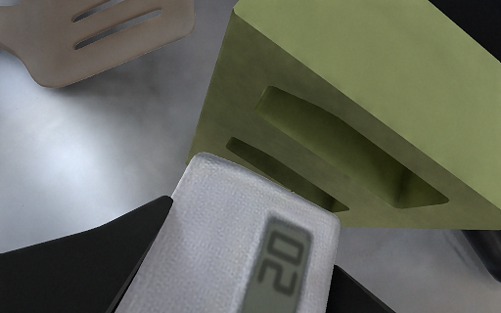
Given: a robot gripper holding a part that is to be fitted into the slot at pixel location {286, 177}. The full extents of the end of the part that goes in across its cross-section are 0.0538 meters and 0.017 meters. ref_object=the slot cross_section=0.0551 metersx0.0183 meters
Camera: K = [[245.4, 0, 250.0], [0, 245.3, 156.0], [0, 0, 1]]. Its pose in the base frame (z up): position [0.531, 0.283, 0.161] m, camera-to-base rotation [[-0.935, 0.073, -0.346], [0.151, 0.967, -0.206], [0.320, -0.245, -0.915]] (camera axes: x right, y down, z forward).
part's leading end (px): [268, 188]
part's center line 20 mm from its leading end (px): [248, 247]
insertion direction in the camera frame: [0.46, -0.80, 0.38]
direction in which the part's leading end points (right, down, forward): [0.34, -0.83, 0.45]
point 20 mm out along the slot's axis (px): [264, 223]
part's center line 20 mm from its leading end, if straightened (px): [240, 244]
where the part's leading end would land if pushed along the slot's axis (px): [282, 160]

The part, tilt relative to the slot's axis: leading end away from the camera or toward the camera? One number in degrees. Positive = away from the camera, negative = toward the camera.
+4

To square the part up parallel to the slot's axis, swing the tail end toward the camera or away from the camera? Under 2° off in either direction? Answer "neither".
away

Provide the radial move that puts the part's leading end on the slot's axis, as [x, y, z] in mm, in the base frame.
[-6.0, 4.7, -10.7]

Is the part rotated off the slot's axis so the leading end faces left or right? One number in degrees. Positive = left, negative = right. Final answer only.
+7

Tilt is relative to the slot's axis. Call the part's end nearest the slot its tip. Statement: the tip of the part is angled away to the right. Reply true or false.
false

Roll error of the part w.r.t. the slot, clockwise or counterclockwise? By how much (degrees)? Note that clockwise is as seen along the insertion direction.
1° clockwise

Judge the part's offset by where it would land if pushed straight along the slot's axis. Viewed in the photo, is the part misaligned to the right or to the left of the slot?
Left

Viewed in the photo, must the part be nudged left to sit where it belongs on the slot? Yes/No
No

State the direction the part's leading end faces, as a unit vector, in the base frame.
[-0.53, -0.84, -0.10]

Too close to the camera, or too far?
Too close.

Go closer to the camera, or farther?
Farther.

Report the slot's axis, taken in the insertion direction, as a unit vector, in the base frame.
[-0.62, -0.79, 0.00]
